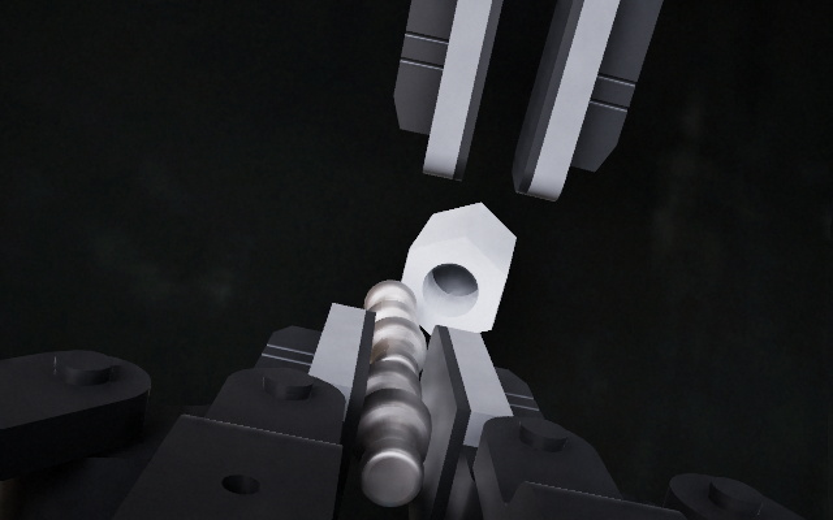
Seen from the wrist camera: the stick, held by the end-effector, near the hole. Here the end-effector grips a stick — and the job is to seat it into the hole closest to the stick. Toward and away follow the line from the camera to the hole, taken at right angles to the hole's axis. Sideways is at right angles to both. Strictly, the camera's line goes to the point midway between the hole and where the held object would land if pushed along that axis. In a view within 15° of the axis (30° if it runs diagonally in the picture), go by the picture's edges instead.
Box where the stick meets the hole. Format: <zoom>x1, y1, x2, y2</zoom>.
<zoom>310, 180, 550, 420</zoom>
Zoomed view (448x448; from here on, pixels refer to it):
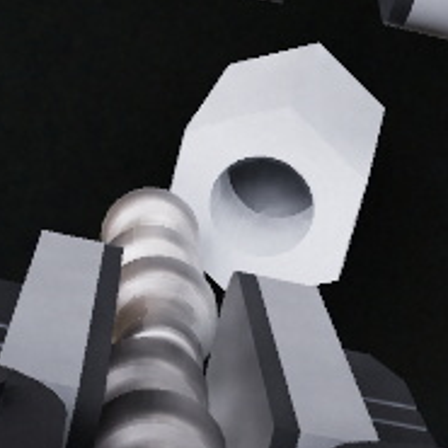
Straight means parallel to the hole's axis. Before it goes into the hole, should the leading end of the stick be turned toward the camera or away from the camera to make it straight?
toward
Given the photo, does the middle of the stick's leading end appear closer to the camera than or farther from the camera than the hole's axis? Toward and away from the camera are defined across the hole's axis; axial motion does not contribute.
Farther
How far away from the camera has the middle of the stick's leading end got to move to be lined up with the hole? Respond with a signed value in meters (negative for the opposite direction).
-0.0080
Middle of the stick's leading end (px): (150, 234)
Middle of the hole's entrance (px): (261, 206)
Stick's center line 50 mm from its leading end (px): (149, 395)
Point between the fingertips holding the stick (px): (150, 402)
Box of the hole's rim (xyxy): [209, 156, 314, 256]
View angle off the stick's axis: 15°
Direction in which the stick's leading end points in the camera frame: [-0.03, -0.20, 0.98]
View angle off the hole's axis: 20°
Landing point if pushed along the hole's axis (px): (155, 226)
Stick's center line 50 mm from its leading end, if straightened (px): (26, 436)
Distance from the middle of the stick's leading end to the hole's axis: 0.0124 m
